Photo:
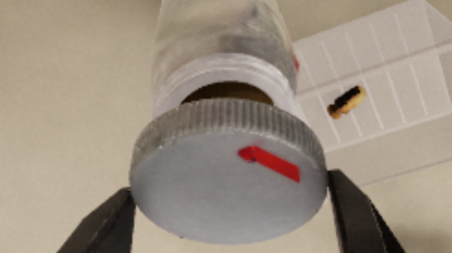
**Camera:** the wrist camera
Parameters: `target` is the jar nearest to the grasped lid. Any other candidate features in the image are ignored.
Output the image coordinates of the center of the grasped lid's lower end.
x=227, y=163
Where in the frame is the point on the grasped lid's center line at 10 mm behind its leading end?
x=227, y=197
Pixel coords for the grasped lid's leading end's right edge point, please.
x=324, y=162
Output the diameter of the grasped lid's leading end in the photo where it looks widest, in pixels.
192
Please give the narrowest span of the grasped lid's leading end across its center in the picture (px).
119
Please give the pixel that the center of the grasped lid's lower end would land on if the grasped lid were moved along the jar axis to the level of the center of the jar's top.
x=224, y=111
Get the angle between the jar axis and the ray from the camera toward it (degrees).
44
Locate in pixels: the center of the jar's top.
x=225, y=125
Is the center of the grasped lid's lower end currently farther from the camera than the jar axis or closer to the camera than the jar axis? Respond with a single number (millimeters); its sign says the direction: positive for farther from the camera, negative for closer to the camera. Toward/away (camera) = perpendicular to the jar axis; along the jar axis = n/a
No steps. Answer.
-5.5
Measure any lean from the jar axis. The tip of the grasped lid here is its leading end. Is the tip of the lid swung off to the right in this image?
Yes.
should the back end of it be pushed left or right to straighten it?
right
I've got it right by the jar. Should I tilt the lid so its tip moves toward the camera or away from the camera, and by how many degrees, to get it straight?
Tip away from the camera, 5°
